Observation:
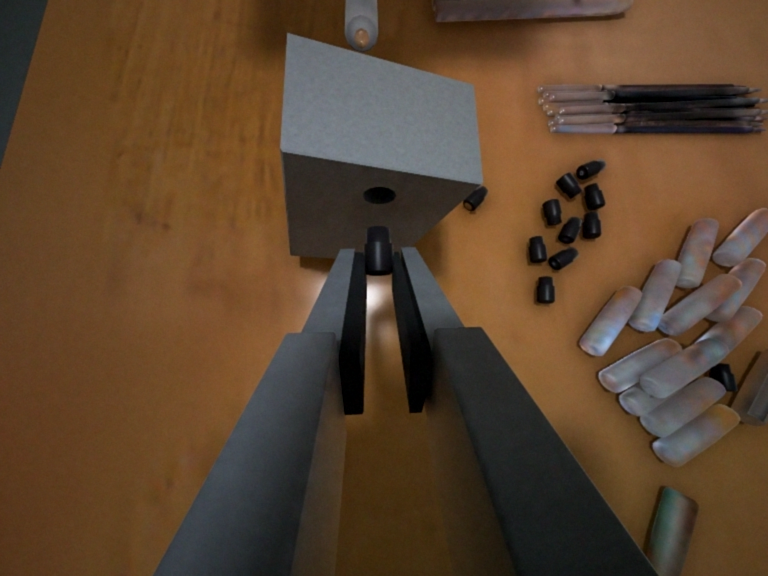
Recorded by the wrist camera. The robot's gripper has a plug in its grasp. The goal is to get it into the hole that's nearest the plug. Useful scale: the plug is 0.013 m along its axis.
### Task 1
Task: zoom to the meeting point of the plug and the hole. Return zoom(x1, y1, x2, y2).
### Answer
zoom(300, 140, 460, 300)
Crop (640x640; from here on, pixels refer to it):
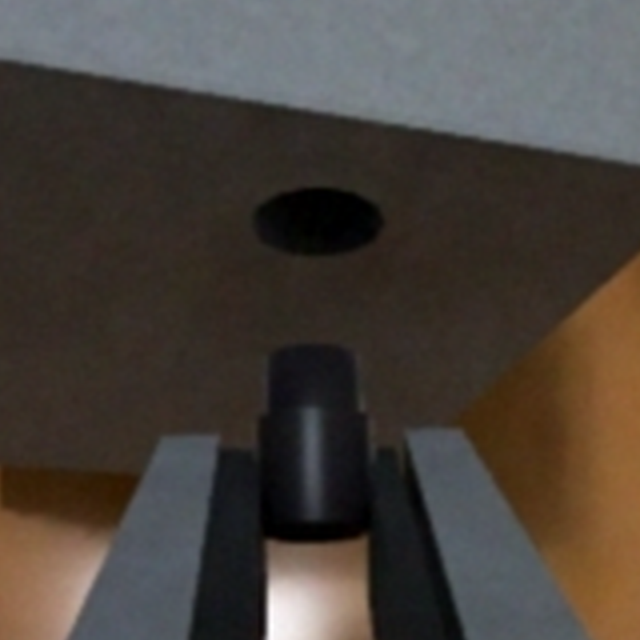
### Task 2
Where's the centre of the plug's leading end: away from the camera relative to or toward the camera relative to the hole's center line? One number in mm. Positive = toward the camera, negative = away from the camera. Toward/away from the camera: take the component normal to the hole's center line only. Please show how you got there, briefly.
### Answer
Leading end at [312, 358], hole at [317, 224]
Gap along the axis ≈ 9.8 mm
Pushed straight in, it lands at [310, 227]
Its miss has a component of 3.5 px away from the camera
Scale that way ≈ 7.32 px/mm
Offset = 3.5 / 7.32 = 0.5 mm
Answer: -0.5
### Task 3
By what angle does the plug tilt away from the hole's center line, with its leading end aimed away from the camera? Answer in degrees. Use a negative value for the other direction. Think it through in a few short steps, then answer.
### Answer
Leading end at [312, 358]
10 mm back along its center line: [315, 501]
If it were straight, that would be at [314, 497]
The difference has a component of 4.4 px away from the camera
At about 4.11 px/mm, that's 4.4 / 4.11 = 1.1 mm
Its back end leans asin(1.1 / 10) = 6° that way, so its leading end points toward the camera
Answer: -6
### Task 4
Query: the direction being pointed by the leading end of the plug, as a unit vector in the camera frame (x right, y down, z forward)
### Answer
[-0.02, -1.00, 0.09]
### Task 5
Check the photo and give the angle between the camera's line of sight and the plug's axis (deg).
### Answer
73
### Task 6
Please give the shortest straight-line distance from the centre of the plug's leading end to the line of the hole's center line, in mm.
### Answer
0.7
